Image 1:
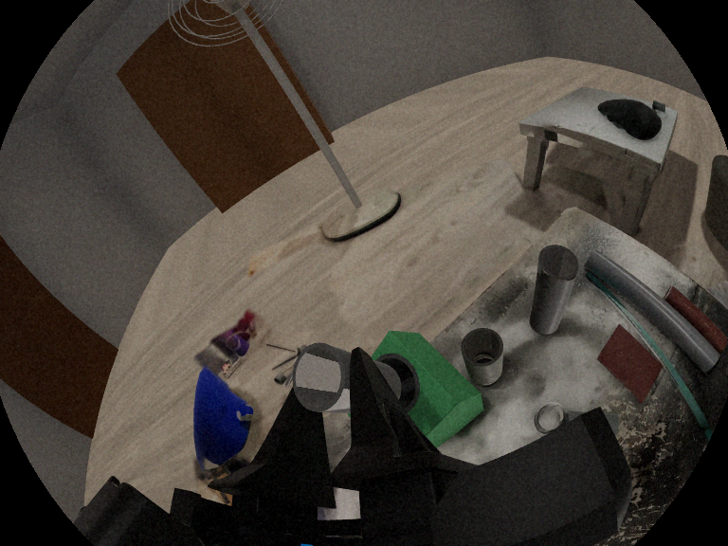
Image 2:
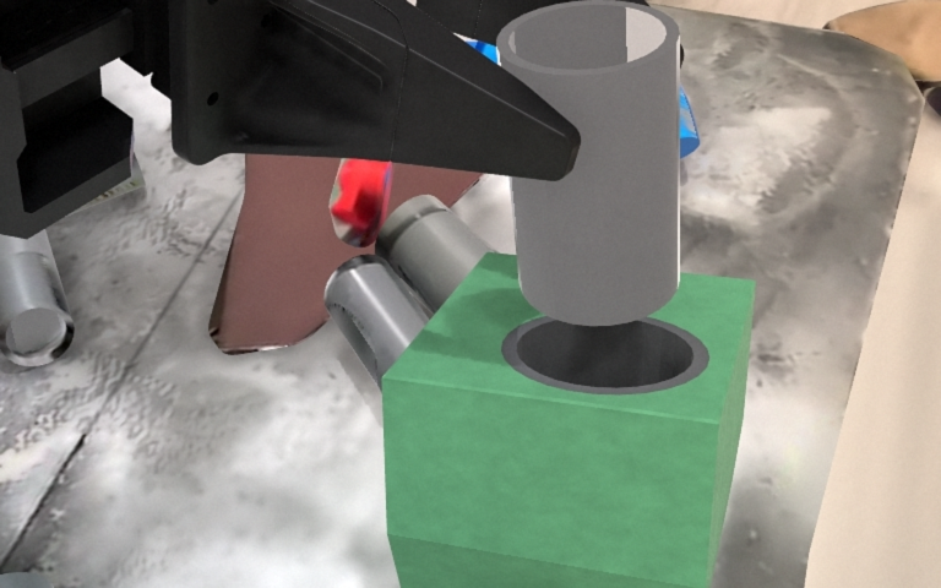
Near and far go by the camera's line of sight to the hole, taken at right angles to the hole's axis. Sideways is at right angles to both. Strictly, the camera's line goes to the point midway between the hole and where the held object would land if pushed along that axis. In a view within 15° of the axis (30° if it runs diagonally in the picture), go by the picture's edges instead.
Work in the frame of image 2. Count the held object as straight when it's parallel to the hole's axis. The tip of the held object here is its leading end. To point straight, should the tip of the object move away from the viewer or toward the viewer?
toward
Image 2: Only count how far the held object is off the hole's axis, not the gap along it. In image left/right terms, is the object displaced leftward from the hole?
Yes
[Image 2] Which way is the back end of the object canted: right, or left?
It's canted left.
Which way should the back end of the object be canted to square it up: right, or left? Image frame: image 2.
It should be canted right.
